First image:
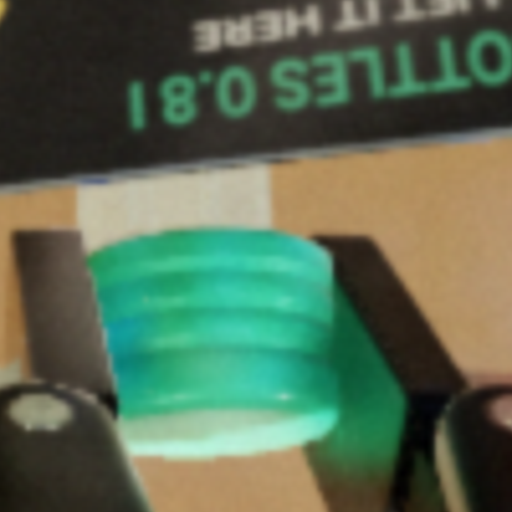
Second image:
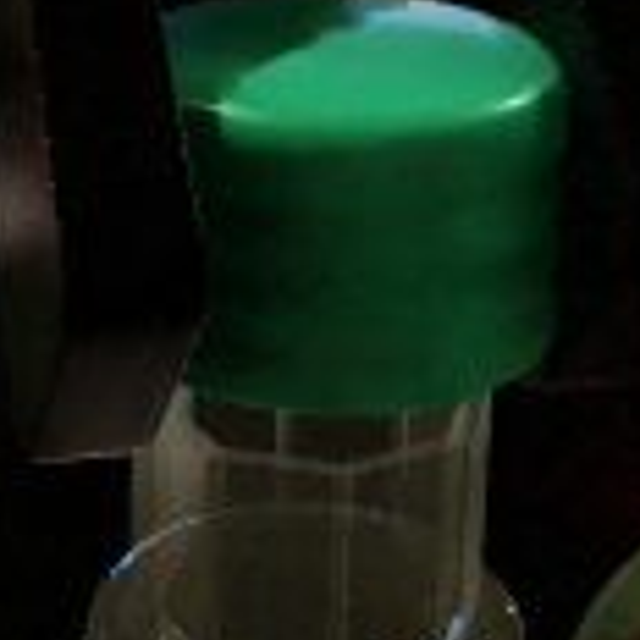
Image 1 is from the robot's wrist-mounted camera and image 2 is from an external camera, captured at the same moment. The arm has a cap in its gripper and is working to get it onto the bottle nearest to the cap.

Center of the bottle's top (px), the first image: [178, 252]
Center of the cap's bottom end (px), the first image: [203, 265]
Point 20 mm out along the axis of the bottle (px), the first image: [184, 448]
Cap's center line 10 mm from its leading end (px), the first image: [207, 364]
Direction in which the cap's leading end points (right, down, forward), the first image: [0.02, -0.95, 0.31]
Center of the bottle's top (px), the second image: [314, 391]
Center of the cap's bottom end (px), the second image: [329, 324]
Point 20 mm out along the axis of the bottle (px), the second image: [326, 57]
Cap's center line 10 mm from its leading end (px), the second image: [335, 163]
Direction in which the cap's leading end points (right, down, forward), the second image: [-0.03, 0.95, 0.30]
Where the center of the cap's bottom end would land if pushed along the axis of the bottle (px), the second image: [327, 362]
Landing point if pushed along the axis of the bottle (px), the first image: [202, 242]

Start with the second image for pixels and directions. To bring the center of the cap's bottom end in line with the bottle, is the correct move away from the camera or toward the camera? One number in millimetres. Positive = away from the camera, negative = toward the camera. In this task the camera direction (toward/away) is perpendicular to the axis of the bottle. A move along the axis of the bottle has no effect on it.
-3.8

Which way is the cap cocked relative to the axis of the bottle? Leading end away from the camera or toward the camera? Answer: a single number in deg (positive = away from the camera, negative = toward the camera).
0

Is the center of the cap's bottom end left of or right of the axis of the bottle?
Right
